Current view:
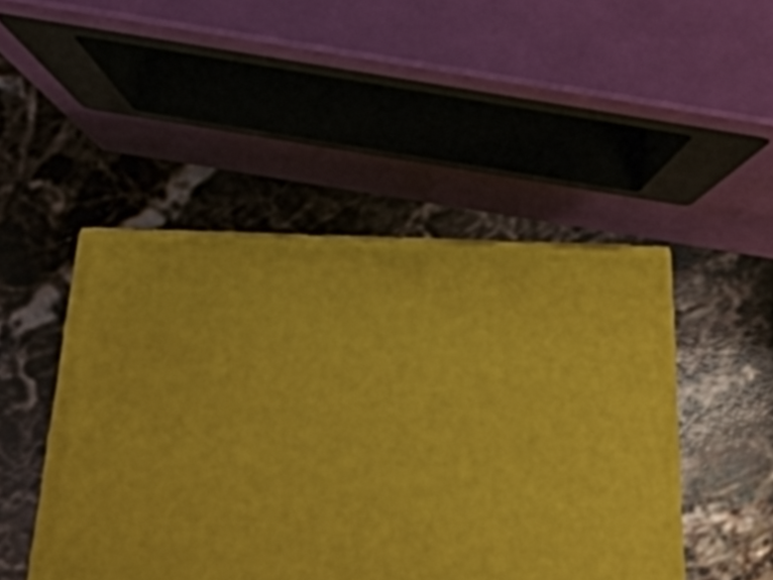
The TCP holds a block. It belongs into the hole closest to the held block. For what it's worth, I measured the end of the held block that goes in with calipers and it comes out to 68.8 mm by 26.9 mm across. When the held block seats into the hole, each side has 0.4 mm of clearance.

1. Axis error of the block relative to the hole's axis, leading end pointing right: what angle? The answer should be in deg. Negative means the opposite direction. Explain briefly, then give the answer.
Leading end at [381, 254]
30 mm back along its center line: [368, 506]
If it were straight, that would be at [337, 503]
The difference has a component of 31.7 px right
At about 8.46 px/mm, that's 31.7 / 8.46 = 3.7 mm
Its tail end leans asin(3.7 / 30) = 7° that way, so its leading end points left
So: -7
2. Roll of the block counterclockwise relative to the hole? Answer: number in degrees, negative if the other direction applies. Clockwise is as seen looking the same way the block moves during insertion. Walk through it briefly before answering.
Across its leading end, its midline runs from [108, 245] to [648, 263]
Matched to the hole, that would run from [108, 245] to [648, 263]
So it's rolled about 0°
So: 0
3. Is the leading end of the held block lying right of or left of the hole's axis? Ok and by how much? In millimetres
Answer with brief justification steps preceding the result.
Leading end at [381, 254], hole at [385, 121]
Gap along the axis ≈ 14.8 mm
Pushed straight in, it lands at [401, 144]
Its miss has a component of 19.5 px right
Scale that way ≈ 7.83 px/mm
Offset = 19.5 / 7.83 = 2.5 mm
So: 2.5 mm right
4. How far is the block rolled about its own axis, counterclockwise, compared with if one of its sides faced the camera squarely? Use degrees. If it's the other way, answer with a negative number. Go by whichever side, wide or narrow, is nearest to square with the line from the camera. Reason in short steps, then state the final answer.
Across its leading end, its midline runs from [108, 245] to [648, 263]
Square to the camera, that would run from [106, 243] to [646, 265]
So it's rolled about 2° counterclockwise
So: 2
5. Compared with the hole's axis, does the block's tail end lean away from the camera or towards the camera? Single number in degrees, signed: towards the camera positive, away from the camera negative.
1
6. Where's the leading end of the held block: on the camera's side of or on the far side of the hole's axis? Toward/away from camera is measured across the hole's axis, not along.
far side
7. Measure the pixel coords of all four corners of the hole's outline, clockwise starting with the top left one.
[71, 34], [694, 135], [638, 192], [134, 110]
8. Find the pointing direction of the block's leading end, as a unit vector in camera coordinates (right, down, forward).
[0.02, -0.95, 0.32]
